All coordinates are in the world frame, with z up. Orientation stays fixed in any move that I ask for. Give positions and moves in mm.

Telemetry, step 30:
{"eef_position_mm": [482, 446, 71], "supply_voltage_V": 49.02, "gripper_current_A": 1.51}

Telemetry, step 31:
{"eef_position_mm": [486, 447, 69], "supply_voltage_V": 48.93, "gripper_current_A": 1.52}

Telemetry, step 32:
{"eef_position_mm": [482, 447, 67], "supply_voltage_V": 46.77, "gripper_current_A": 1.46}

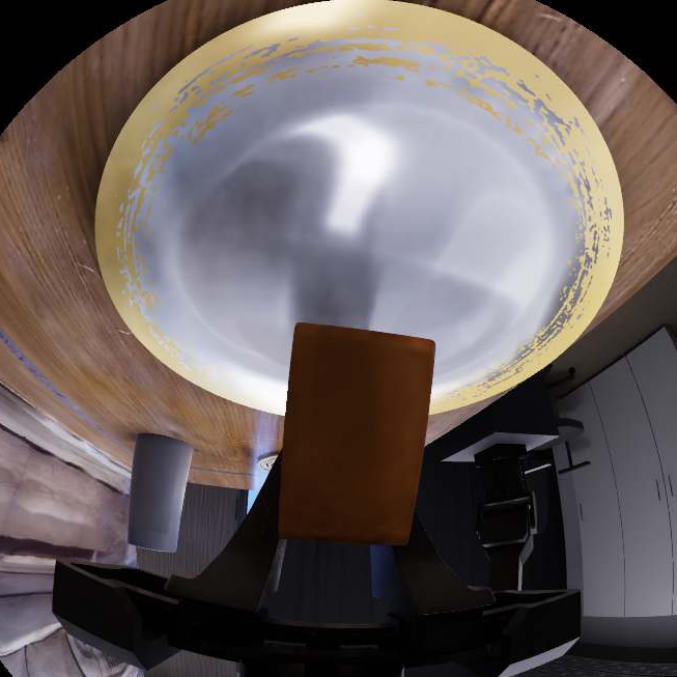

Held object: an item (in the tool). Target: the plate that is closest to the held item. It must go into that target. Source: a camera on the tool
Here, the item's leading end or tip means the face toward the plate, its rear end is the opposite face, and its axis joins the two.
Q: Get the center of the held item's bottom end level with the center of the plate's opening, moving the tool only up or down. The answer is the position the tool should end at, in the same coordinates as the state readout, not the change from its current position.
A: [482, 447, 41]
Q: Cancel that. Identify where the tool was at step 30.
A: [482, 446, 71]
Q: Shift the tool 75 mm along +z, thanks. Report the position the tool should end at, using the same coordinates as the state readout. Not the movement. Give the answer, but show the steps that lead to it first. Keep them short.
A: Now at [482, 447, 67]
Move by [0, 0, 75]
x: 482 + 0 = 482
y: 447 + 0 = 447
z: 67 + 75 = 142
=> [482, 447, 142]
